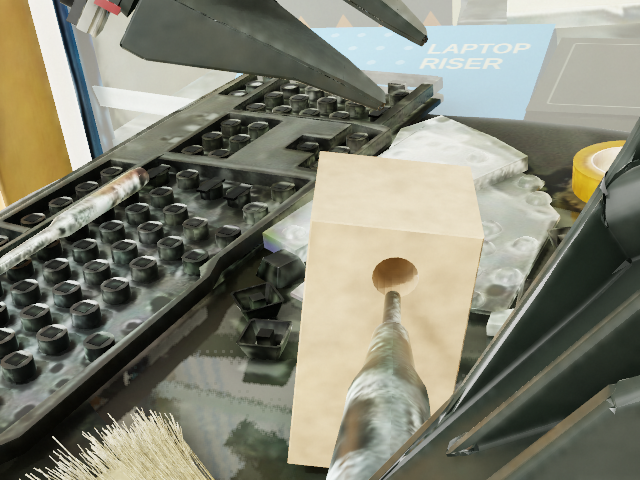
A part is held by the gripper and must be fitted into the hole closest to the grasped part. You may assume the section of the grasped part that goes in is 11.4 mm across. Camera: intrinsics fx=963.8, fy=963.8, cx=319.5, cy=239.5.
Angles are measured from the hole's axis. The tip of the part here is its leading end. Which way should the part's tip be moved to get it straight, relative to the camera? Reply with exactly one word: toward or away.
toward

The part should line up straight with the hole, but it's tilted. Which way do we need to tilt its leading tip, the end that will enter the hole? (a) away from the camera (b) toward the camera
b

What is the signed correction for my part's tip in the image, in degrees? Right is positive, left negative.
-2°

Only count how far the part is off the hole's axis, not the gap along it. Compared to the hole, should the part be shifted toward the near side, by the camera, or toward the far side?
Toward the near side, 1 mm.

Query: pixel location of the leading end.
[392, 298]

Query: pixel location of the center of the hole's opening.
[395, 277]

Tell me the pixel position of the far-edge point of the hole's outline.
[395, 297]

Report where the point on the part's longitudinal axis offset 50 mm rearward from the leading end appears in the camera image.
[388, 395]

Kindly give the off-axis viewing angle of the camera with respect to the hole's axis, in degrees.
31°

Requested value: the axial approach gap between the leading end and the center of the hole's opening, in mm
9 mm

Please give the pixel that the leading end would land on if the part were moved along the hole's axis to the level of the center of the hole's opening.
[392, 280]
